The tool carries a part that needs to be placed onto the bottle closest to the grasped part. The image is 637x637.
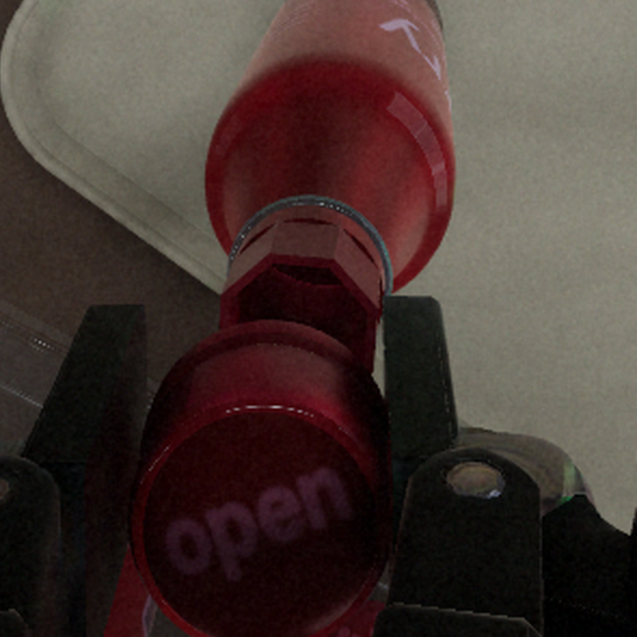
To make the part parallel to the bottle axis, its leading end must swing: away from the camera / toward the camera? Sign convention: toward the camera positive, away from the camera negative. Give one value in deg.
4
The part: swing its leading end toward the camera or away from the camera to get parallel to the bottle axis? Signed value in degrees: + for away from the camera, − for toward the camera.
-4
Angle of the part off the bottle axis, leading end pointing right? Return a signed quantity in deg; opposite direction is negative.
-3
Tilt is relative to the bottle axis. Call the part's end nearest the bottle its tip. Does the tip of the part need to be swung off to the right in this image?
Yes.
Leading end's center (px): (268, 444)
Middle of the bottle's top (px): (296, 333)
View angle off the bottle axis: 26 degrees
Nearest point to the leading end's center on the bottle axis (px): (271, 452)
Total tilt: 5 degrees
